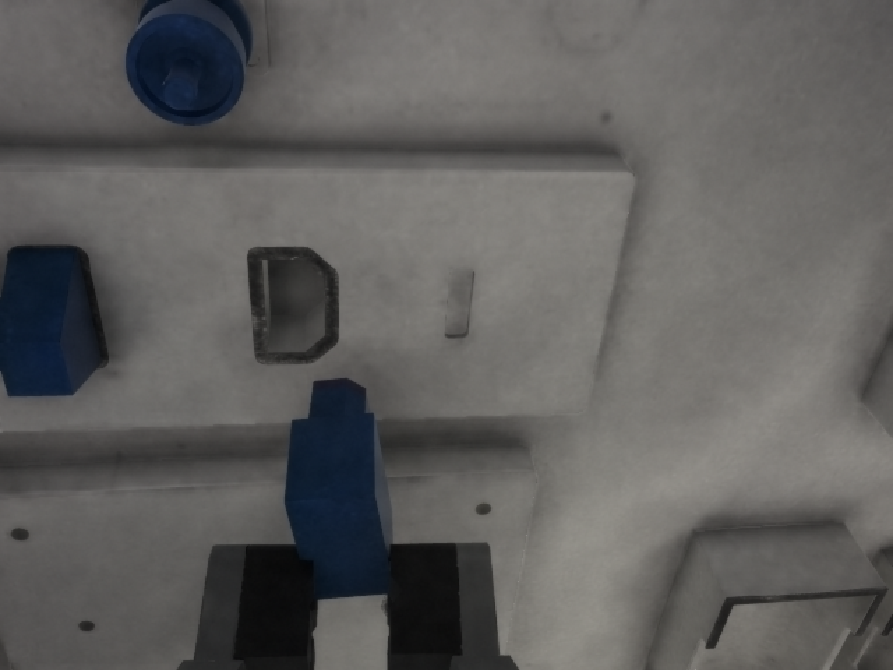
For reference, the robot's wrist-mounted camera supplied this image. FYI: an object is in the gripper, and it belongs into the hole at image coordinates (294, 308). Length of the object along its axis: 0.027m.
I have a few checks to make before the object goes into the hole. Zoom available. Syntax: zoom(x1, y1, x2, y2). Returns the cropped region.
zoom(210, 190, 640, 620)
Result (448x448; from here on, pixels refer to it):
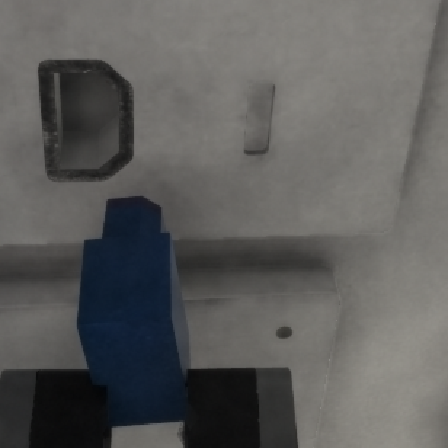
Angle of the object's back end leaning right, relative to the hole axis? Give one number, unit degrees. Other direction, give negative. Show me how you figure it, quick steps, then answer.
Leading end at (142,239)
20 mm back along its center line: (135,335)
If it were straight, that would be at (147,334)
The difference has a component of 12.4 px left
At about 7.21 px/mm, that's 12.4 / 7.21 = 1.7 mm
Its back end leans asin(1.7 / 20) = 5° that way, so its leading end points right
So: -5
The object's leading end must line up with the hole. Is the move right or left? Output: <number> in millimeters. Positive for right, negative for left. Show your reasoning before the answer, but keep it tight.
Leading end at (142,239), hole at (87,123)
Gap along the axis ≈ 13.2 mm
Pushed straight in, it lands at (139,188)
Its miss has a component of 50.2 px right
Scale that way ≈ 6.15 px/mm
Offset = 50.2 / 6.15 = 8.2 mm
So: -8.2
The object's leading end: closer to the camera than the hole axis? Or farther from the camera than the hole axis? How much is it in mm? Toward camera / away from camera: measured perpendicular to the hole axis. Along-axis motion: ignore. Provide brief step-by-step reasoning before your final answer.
Leading end at (142,239), hole at (87,123)
Gap along the axis ≈ 13.2 mm
Pushed straight in, it lands at (139,188)
Its miss has a component of 65.6 px farther from the camera
Scale that way ≈ 4.92 px/mm
Offset = 65.6 / 4.92 = 13.3 mm
So: 13.3 mm farther
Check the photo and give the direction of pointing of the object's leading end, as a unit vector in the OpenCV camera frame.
[-0.04, -0.59, 0.81]
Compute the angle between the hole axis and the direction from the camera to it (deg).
34
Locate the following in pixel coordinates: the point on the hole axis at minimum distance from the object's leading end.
(86,173)
